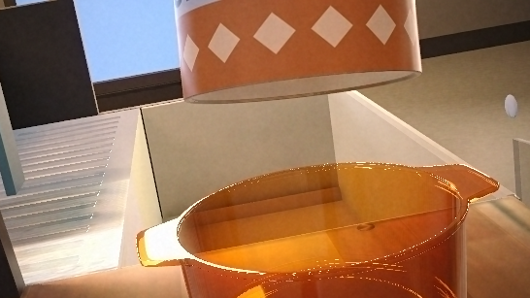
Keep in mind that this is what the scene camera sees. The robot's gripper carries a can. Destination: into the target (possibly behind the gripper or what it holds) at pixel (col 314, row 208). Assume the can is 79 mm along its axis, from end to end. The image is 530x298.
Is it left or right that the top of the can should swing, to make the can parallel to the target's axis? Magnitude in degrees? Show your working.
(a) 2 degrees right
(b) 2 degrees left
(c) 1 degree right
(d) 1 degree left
Lower end at (300, 89)
20 mm back along its center line: (293, 17)
If it were straight, that would be at (291, 16)
The difference has a component of 2.1 px right
At about 3.7 px/mm, that's 2.1 / 3.7 = 0.6 mm
Its top leans asin(0.6 / 20) = 2° that way, so its lower end points left
Final answer: b

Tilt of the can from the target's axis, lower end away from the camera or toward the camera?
toward

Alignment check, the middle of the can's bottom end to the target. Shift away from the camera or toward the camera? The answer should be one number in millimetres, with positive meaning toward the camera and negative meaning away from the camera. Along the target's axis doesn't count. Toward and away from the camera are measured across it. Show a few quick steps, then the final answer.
Lower end at (300, 89), target at (314, 208)
Gap along the axis ≈ 34.9 mm
Pushed straight in, it lands at (316, 206)
Its miss has a component of 1.3 px away from the camera
Scale that way ≈ 1.22 px/mm
Offset = 1.3 / 1.22 = 1.1 mm
Final answer: +1.1
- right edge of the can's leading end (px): (420, 75)
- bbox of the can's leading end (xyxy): [184, 70, 421, 104]
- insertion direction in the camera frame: [0.16, 0.94, 0.29]
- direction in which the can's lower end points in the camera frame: [0.11, 0.99, 0.03]
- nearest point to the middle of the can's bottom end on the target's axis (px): (299, 90)
